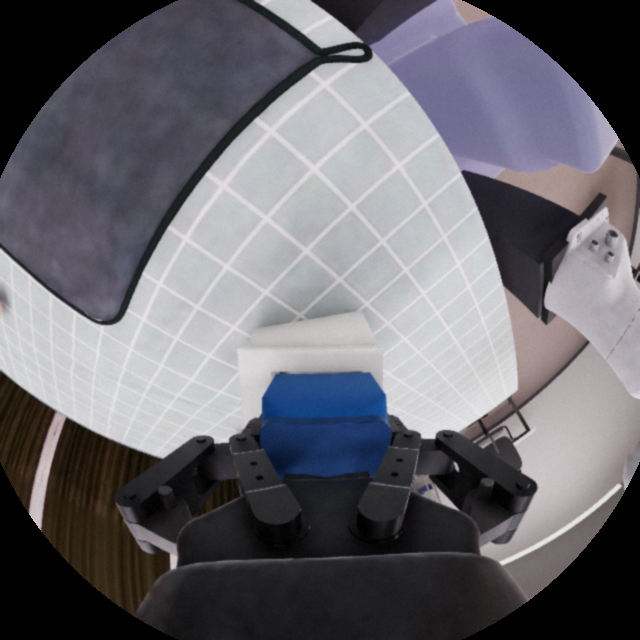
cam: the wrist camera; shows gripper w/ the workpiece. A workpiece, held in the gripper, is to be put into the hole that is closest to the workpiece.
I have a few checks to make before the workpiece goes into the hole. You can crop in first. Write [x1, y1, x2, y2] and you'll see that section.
[210, 300, 420, 510]
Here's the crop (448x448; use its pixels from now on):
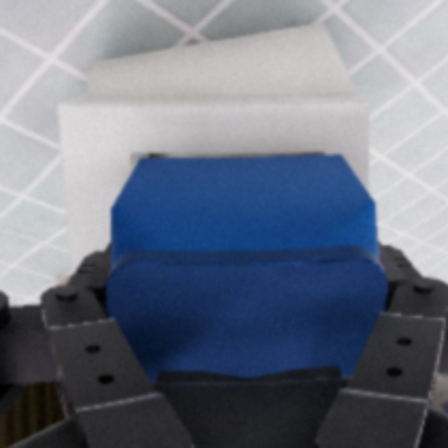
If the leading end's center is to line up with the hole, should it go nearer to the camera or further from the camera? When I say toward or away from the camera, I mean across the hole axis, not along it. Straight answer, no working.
further
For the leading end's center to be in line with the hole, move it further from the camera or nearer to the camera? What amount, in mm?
further, 4.1 mm
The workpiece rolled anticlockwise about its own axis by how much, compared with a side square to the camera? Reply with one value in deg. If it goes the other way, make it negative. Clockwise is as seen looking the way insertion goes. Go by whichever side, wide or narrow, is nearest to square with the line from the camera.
-1
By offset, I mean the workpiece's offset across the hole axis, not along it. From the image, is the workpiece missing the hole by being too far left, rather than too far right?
No
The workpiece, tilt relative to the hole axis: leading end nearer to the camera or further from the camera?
nearer
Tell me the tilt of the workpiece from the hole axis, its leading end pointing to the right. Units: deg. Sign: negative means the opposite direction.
-6
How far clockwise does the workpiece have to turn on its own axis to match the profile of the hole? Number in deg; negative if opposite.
-1
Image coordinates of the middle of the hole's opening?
[228, 245]
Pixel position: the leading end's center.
[242, 248]
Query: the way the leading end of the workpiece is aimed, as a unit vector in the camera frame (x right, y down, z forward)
[0.00, -0.08, 1.00]
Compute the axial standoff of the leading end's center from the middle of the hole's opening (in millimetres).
9.6 mm
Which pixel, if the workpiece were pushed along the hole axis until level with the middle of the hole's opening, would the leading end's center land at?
[244, 238]
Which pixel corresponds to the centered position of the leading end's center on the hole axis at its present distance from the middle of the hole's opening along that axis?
[225, 257]
